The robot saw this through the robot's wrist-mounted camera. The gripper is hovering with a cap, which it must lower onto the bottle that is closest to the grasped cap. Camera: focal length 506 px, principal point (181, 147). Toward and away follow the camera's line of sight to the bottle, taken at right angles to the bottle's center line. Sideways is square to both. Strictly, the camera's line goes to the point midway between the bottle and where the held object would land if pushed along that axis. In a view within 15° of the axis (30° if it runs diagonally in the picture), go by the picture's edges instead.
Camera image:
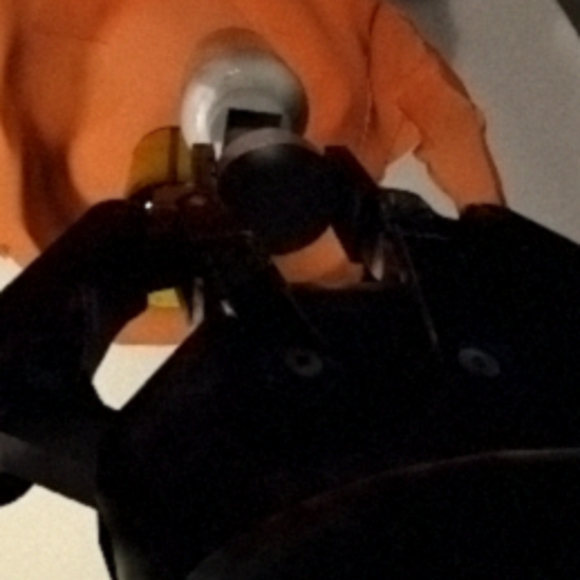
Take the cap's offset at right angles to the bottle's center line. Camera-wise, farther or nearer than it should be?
Farther

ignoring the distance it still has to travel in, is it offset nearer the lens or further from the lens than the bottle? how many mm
further from the lens, 4.3 mm
